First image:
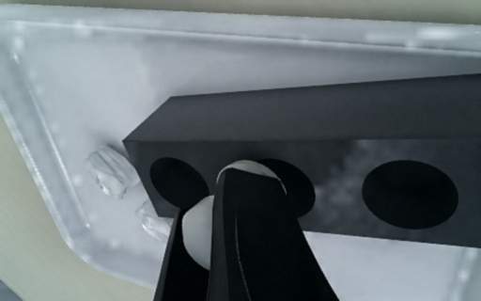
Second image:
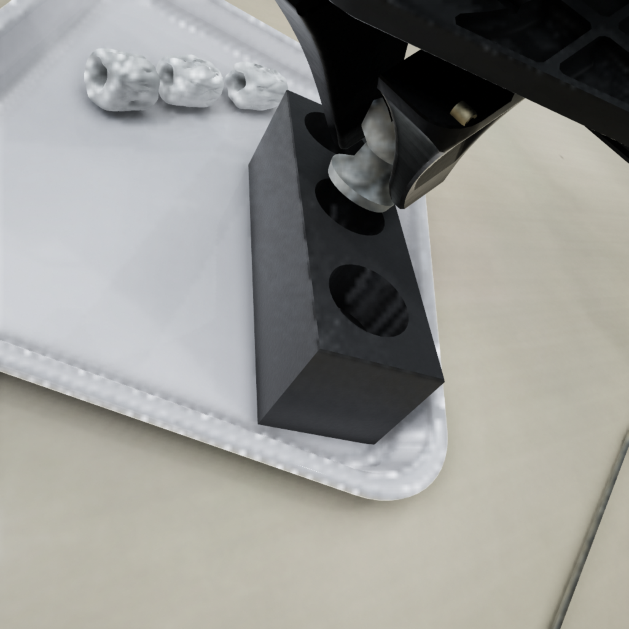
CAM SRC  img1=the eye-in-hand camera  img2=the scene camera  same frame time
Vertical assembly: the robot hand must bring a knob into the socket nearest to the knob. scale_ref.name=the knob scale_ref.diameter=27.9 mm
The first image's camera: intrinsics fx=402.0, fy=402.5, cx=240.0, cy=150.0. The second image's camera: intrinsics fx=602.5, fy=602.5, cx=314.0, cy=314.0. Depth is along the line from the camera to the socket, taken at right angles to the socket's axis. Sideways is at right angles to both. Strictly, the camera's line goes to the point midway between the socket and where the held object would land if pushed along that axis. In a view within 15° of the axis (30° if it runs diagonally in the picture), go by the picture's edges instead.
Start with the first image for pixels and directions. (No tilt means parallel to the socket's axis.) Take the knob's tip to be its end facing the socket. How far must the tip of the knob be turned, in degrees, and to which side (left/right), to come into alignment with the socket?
6 degrees, left

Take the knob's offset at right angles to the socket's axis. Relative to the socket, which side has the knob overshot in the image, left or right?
Left

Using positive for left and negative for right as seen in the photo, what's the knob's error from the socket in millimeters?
+7.5 mm
